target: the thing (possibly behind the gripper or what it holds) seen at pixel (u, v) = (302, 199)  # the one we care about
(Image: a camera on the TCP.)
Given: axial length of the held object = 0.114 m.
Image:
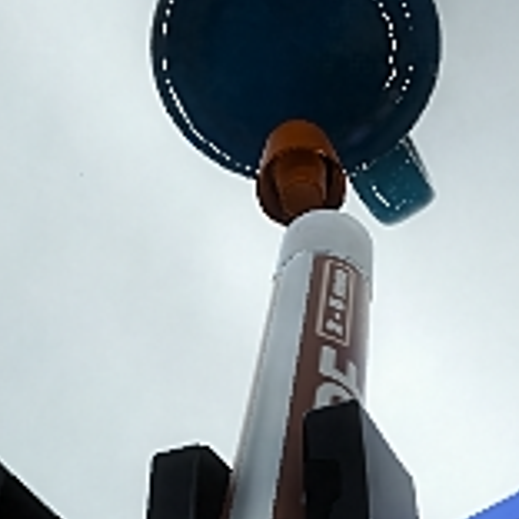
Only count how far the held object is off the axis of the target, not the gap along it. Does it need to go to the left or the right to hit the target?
left

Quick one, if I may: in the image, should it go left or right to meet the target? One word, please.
left

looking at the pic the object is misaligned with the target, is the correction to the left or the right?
to the left

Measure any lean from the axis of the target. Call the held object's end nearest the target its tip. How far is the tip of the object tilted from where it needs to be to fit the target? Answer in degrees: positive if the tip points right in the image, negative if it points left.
+7.5°

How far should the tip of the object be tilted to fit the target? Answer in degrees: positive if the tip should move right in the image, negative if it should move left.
-7.5°

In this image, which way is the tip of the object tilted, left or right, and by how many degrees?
Right, 7.5 degrees

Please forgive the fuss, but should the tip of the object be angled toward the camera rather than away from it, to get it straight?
No

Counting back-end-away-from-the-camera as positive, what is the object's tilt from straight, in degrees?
1.7 degrees

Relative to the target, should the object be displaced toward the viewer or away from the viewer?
Toward the viewer

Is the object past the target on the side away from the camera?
Yes

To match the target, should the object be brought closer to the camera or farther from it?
Closer
